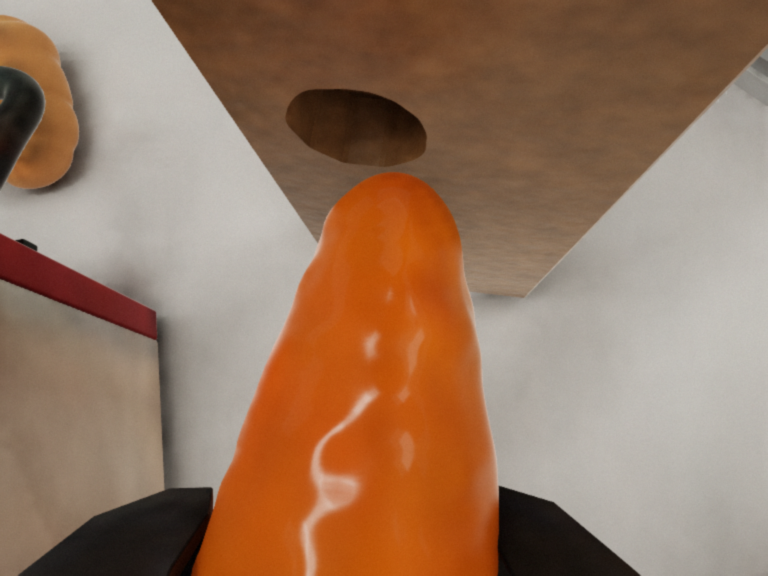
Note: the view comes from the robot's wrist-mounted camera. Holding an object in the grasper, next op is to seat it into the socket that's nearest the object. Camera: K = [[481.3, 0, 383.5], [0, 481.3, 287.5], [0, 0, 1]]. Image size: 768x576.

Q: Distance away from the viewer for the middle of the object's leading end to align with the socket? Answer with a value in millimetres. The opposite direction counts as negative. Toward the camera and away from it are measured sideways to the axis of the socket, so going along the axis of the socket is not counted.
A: +6

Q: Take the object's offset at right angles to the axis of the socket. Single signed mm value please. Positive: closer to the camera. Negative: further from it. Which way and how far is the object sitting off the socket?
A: 6

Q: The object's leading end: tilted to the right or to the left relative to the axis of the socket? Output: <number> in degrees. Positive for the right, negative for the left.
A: -1

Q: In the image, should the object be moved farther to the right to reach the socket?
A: No

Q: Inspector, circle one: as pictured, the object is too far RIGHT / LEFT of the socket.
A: Right

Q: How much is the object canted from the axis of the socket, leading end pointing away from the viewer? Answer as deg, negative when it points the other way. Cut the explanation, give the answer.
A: -1

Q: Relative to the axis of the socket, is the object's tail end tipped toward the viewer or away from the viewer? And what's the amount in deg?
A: 1° away

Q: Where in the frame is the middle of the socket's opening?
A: (357, 132)

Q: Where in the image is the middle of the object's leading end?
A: (400, 177)

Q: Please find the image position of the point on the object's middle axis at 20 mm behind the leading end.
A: (379, 345)

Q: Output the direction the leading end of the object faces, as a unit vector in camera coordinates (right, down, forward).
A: [0.12, -0.97, 0.19]

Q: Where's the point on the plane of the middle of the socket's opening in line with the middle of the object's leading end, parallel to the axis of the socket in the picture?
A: (408, 116)

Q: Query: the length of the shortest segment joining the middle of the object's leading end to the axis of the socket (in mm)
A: 8
